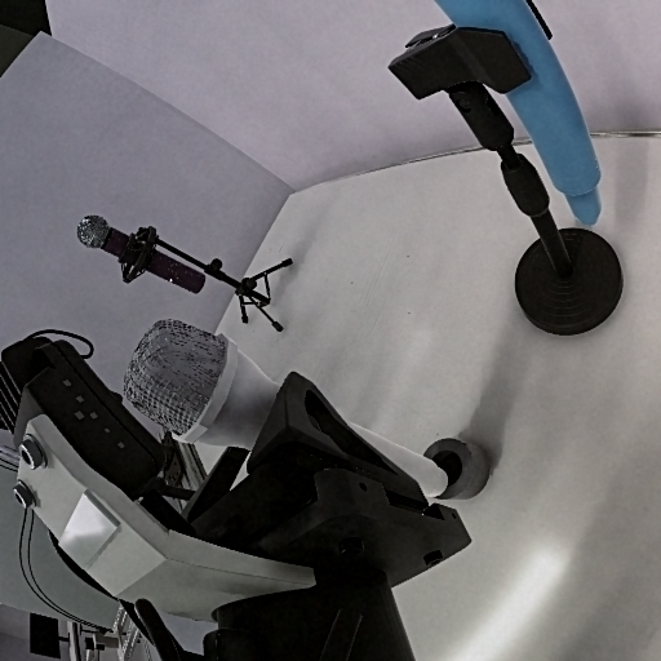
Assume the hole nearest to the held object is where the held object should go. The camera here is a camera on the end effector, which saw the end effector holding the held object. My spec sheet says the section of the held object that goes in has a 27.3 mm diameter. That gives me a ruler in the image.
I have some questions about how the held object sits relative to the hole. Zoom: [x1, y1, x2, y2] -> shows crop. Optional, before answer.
[370, 420, 500, 550]
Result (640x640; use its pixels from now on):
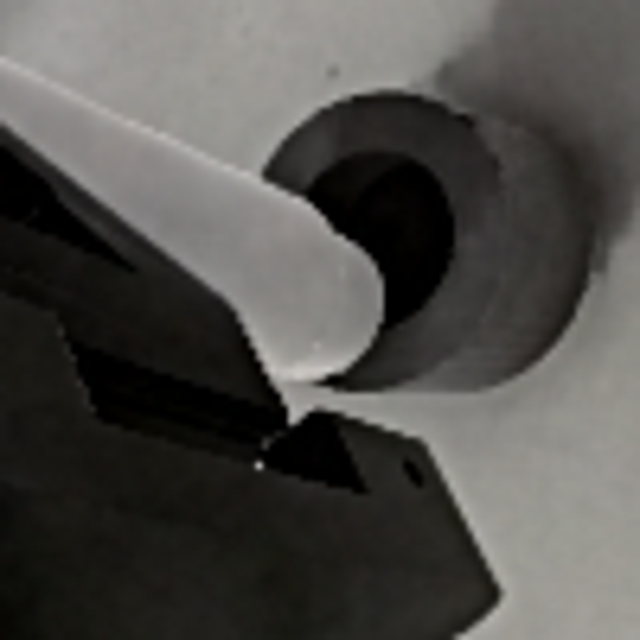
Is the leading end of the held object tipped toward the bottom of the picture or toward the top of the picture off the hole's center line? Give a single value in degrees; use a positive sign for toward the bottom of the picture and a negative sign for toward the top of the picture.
+5
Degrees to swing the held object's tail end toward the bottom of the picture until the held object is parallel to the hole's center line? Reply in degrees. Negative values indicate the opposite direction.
+5
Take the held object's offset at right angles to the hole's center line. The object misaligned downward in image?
Yes
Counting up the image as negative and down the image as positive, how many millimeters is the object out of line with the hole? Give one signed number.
+13 mm
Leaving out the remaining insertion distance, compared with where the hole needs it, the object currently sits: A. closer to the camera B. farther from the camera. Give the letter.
B
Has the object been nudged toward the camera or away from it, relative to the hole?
Away from it
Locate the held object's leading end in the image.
(321,308)
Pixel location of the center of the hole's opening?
(369,240)
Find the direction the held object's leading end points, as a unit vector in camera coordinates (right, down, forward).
[0.69, 0.48, 0.54]
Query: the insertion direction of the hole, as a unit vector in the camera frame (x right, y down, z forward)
[0.72, 0.40, 0.57]
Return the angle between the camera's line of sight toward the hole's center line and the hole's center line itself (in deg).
28
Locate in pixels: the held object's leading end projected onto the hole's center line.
(357,238)
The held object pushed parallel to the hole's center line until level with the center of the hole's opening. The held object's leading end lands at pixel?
(334,309)
